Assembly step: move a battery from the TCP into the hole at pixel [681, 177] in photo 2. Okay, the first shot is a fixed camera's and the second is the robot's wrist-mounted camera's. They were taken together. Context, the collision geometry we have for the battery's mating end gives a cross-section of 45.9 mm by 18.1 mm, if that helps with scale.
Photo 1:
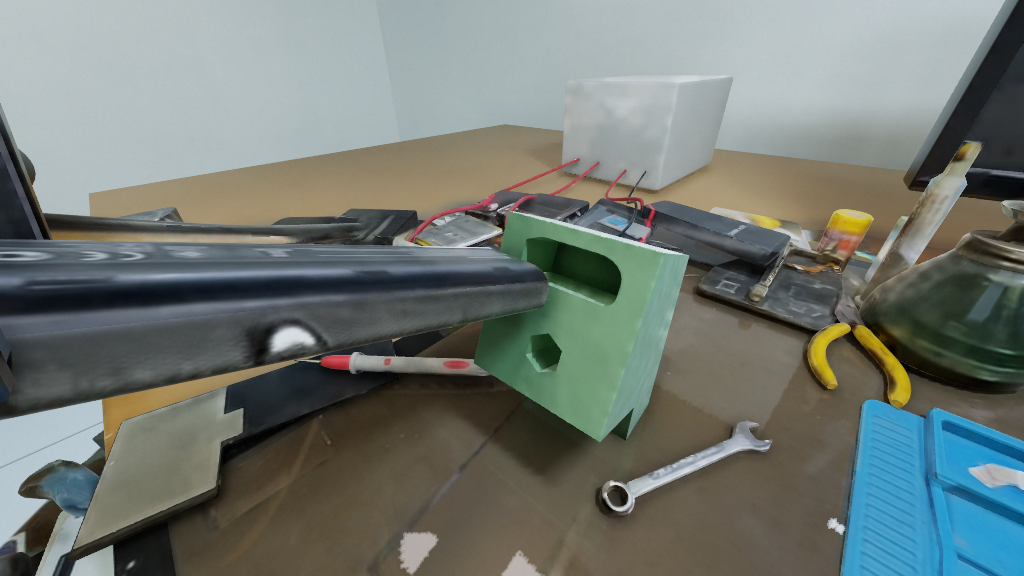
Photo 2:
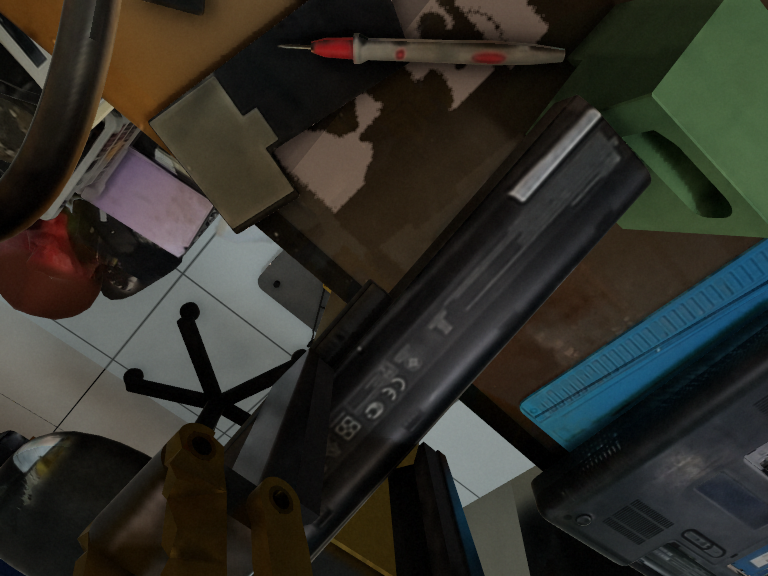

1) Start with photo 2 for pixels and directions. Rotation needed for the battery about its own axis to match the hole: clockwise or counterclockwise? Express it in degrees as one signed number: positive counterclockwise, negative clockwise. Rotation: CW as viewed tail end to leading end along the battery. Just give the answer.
-0.1
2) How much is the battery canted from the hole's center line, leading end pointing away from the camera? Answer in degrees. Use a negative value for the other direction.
-0.6
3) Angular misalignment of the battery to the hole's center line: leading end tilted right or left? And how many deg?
3.8° right
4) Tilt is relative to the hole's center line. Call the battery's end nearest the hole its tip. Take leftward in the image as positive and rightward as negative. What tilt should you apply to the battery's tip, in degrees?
3.8°
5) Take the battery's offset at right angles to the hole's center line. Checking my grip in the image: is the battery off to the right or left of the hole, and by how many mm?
Left, 27.6 mm
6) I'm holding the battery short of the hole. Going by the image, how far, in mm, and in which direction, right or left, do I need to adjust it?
27.6 mm, right
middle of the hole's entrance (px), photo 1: (567, 268)
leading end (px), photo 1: (508, 275)
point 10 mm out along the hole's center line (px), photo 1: (555, 268)
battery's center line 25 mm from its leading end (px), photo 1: (468, 278)
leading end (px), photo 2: (608, 142)
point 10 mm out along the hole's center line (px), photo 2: (664, 199)
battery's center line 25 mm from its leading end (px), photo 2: (562, 194)
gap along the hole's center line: 3.6 mm
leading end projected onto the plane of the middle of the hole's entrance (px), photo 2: (614, 134)
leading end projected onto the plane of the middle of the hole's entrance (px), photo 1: (513, 274)
